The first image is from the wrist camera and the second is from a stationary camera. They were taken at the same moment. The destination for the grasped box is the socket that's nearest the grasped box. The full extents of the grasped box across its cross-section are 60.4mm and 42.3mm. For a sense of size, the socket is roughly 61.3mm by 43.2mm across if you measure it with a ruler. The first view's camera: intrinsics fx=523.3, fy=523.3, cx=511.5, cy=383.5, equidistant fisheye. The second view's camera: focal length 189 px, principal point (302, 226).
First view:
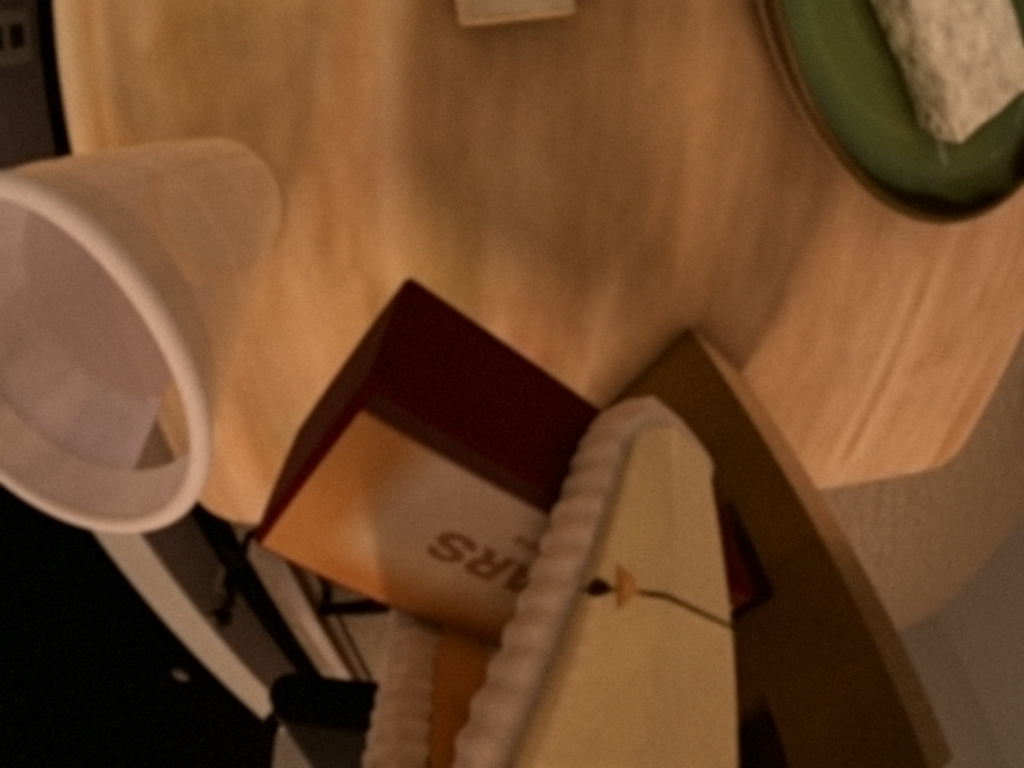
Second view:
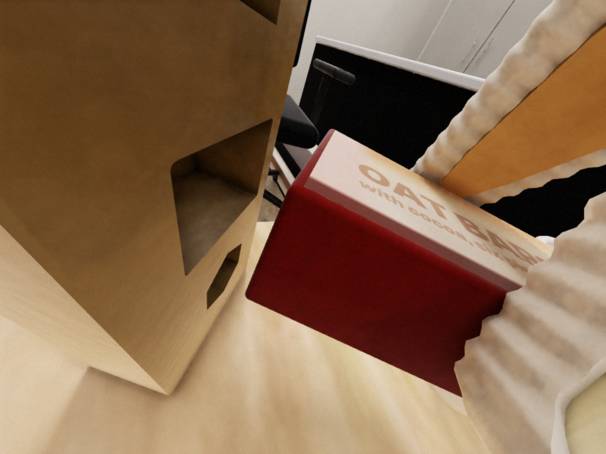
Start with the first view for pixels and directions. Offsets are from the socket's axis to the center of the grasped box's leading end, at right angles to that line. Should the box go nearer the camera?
No
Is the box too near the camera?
Yes
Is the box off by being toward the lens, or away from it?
Toward the lens, 8.5 mm.
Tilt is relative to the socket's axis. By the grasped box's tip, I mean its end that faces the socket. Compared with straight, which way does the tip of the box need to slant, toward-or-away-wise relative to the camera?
Away from the camera
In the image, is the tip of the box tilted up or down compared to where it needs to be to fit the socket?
down
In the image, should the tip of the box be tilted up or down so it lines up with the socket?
up
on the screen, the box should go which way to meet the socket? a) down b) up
b
